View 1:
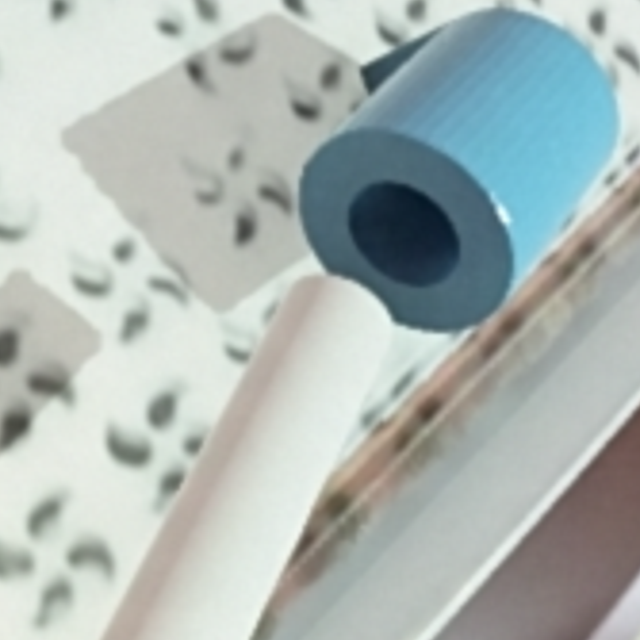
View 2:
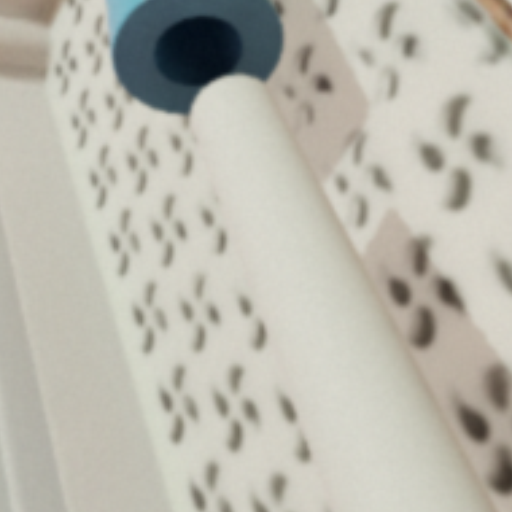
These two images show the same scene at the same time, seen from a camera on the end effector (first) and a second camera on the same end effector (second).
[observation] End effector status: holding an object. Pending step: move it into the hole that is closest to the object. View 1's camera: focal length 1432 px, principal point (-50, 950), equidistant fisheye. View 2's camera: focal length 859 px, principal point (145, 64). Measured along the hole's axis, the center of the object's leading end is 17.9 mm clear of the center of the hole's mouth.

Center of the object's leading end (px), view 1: (338, 316)
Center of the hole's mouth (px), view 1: (403, 235)
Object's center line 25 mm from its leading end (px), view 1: (271, 448)
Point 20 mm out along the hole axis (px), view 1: (340, 307)
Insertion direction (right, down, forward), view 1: [0.59, -0.76, 0.27]
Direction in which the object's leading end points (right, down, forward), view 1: [0.46, -0.87, 0.20]
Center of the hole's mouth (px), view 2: (198, 52)
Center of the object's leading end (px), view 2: (232, 112)
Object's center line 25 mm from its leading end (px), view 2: (272, 199)
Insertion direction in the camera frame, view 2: [-0.09, -0.64, 0.77]
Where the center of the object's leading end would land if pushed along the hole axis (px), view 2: (217, 49)
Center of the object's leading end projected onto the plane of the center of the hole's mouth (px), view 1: (394, 251)

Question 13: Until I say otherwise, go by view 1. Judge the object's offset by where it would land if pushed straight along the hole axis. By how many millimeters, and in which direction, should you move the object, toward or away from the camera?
3.6 mm toward the camera

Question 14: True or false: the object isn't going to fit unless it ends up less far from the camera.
True

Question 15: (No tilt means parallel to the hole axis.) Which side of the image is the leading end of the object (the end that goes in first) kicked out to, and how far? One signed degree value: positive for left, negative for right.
10.2°

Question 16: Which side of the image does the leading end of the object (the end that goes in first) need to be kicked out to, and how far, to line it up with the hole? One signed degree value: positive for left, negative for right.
-10.2°

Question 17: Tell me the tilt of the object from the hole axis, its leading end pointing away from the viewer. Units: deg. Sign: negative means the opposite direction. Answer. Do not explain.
-3.2

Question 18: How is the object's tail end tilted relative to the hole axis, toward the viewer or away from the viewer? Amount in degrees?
3.2 degrees away
